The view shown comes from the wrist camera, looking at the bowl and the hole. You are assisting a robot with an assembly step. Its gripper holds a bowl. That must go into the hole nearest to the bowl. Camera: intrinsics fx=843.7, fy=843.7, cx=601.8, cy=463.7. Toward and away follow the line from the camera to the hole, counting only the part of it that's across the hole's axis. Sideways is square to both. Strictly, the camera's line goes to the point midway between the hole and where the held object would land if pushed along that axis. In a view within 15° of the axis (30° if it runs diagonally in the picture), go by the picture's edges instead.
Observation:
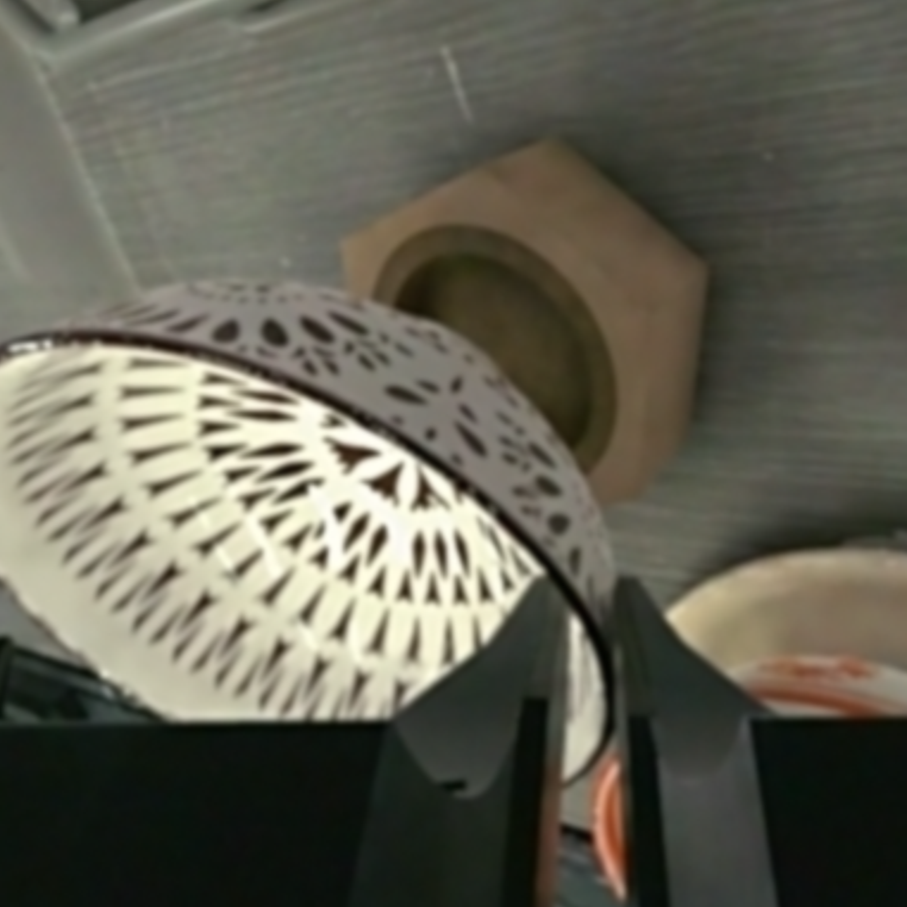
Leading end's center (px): (422, 406)
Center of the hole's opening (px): (486, 370)
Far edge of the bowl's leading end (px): (363, 451)
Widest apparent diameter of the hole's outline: 243 px
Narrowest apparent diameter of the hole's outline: 176 px
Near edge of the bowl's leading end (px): (491, 354)
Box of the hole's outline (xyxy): [390, 252, 592, 474]
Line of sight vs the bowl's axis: 47 degrees
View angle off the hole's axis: 43 degrees
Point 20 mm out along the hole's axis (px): (434, 408)
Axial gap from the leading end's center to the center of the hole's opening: 19.3 mm
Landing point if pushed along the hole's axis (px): (472, 370)
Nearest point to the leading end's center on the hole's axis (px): (436, 406)
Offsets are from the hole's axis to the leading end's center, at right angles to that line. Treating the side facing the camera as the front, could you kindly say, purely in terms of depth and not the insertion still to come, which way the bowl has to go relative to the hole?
Toward the front
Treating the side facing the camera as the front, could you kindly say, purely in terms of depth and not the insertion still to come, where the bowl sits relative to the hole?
Behind it
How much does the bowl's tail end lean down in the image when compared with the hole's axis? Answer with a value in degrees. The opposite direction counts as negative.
15
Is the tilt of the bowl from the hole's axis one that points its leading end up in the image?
Yes
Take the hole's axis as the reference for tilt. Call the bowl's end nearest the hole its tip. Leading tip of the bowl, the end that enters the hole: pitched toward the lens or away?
Away
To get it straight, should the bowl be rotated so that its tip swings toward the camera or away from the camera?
Toward the camera
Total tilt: 16 degrees
